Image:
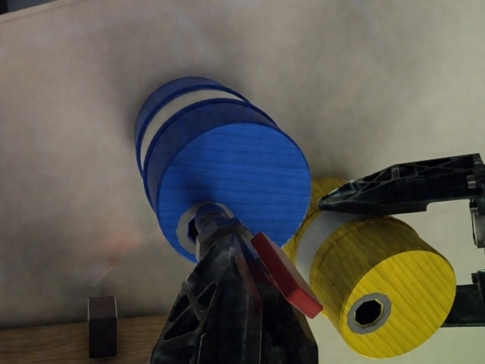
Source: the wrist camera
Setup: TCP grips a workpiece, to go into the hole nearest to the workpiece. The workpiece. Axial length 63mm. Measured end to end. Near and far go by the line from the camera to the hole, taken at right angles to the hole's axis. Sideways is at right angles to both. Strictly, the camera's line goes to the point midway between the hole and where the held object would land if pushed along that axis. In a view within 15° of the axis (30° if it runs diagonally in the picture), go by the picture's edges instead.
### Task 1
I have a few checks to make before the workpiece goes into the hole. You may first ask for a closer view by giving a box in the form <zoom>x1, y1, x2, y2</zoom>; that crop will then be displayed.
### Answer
<zoom>150, 150, 280, 280</zoom>
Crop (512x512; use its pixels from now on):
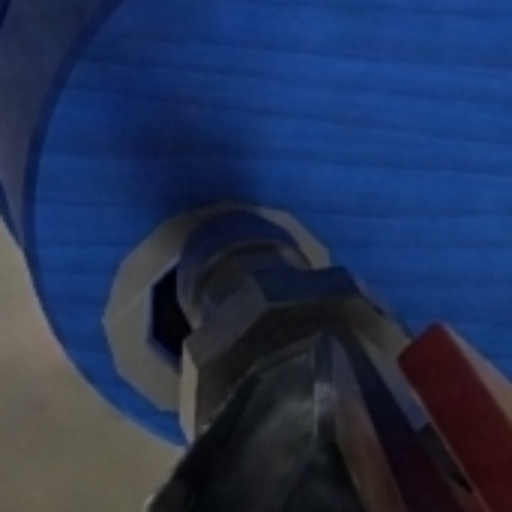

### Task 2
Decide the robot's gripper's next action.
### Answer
Swing the workpiece's rear end 6° nearer to the camera, pivoting on its leading end. Shift the workpiece 2.9 mm to the left and 6.3 mm further from the camera. Then push it straight in.
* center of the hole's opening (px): x=223, y=311
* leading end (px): x=228, y=254
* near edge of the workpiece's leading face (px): x=207, y=212
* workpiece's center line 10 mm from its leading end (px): x=259, y=310
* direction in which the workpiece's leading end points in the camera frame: [-0.33, -0.44, 0.84]
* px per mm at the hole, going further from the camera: 9.3
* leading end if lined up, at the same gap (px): x=228, y=322
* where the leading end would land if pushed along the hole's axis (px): x=223, y=244
